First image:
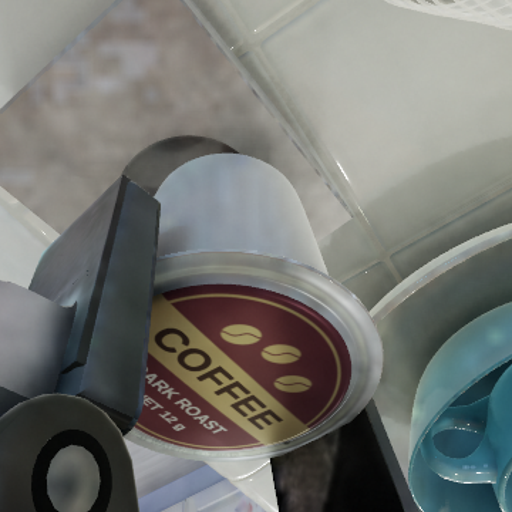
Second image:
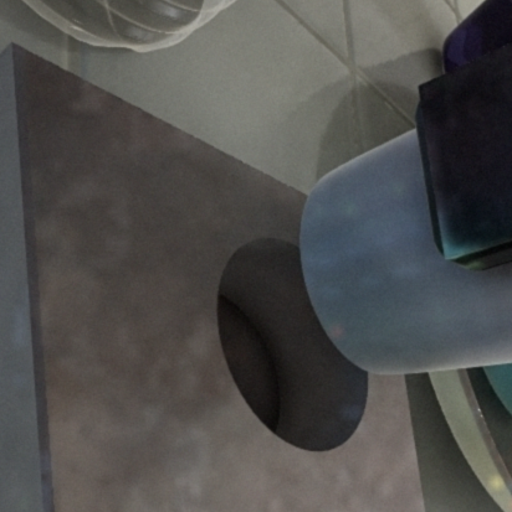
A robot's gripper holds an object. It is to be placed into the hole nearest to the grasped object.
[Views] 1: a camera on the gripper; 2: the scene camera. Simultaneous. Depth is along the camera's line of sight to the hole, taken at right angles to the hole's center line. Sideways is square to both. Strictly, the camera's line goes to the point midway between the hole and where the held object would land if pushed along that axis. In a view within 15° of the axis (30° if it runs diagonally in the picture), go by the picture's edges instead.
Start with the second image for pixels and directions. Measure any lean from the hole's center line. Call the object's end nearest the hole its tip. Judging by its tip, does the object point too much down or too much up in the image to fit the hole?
up
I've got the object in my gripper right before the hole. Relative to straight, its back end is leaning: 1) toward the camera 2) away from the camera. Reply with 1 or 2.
1
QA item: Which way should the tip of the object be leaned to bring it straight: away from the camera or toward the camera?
The tip should be leaned 2.8° toward the camera.
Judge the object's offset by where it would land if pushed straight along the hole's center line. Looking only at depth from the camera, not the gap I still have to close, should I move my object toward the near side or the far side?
Toward the near side.
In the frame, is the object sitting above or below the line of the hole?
Above
